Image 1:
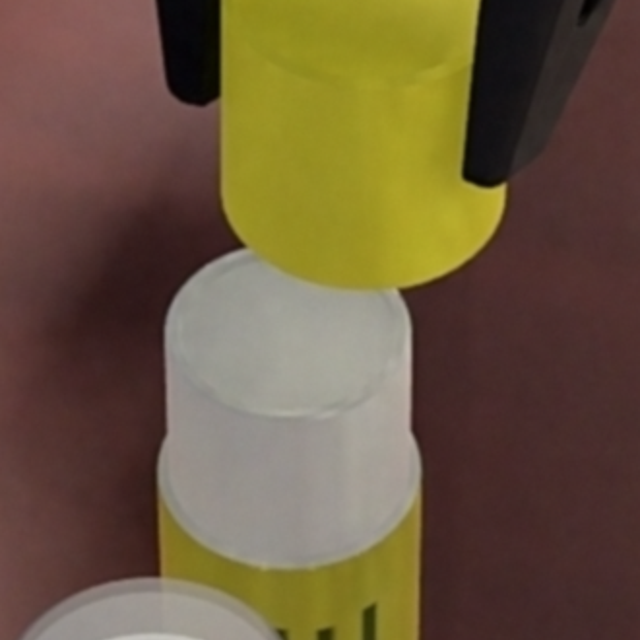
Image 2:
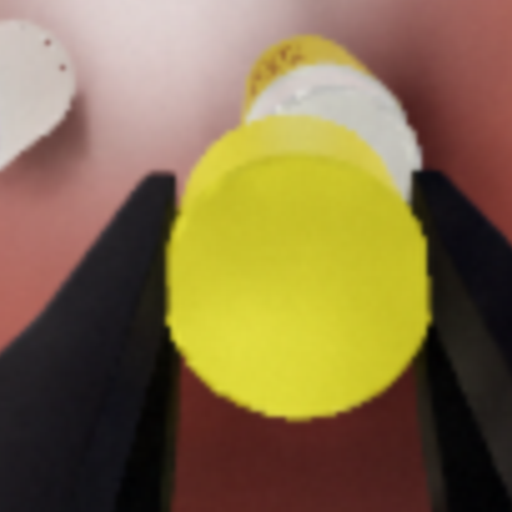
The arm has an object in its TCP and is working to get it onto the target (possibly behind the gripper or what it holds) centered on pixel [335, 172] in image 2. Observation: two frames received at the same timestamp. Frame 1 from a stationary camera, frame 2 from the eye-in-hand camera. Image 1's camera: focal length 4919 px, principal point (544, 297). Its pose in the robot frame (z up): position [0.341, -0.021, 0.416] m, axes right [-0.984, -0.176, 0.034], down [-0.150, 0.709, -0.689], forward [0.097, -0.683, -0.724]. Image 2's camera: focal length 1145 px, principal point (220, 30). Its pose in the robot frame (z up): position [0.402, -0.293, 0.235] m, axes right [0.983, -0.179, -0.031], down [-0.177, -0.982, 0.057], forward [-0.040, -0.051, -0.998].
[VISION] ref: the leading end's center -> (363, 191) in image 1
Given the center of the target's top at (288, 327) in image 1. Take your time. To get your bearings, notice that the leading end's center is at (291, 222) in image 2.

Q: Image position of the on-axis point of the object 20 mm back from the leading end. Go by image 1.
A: (367, 24)
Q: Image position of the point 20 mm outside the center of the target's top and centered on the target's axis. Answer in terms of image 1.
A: (287, 172)
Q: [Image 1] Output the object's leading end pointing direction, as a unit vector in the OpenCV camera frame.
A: [-0.05, 0.70, 0.71]
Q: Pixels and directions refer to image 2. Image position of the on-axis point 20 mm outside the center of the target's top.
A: (347, 204)
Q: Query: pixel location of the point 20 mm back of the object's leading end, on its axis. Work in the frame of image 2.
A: (296, 273)
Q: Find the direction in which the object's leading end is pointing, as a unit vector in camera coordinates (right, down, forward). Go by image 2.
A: [0.04, -0.08, 1.00]
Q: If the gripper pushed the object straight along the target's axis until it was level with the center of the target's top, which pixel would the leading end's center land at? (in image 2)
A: (286, 192)
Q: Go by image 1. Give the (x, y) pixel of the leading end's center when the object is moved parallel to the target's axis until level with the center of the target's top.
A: (361, 326)
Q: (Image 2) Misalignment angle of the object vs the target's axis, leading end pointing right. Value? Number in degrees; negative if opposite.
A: 0
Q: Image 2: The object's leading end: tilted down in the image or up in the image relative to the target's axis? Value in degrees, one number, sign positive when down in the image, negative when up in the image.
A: -1
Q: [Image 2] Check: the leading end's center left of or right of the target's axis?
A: left
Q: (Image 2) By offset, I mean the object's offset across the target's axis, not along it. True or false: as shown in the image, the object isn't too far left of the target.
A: False
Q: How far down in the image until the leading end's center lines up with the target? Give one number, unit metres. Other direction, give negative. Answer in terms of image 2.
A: -0.003
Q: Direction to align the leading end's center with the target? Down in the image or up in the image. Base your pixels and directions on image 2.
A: up
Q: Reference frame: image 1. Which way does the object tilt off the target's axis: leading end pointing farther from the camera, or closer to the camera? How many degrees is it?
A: closer, 1 deg
